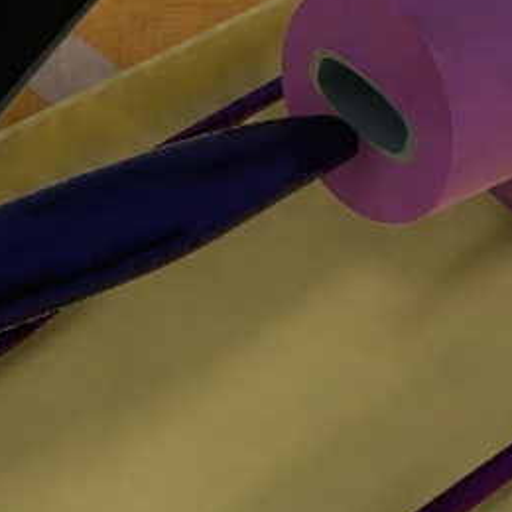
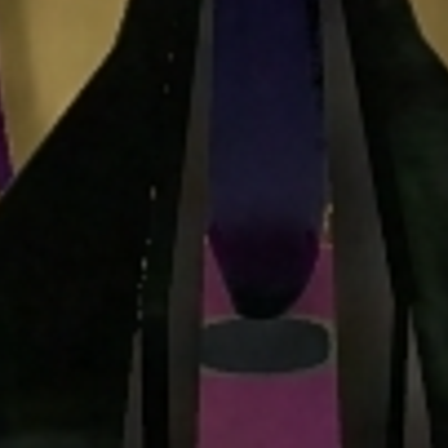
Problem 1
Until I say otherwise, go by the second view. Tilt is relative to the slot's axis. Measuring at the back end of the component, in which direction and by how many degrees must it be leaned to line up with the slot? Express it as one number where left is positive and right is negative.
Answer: +2°
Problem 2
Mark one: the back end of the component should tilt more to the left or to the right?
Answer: left
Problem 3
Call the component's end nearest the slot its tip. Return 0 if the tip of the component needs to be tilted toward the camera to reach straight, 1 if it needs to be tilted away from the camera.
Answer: 1
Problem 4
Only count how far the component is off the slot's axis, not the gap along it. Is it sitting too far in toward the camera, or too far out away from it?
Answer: Too far out away from it
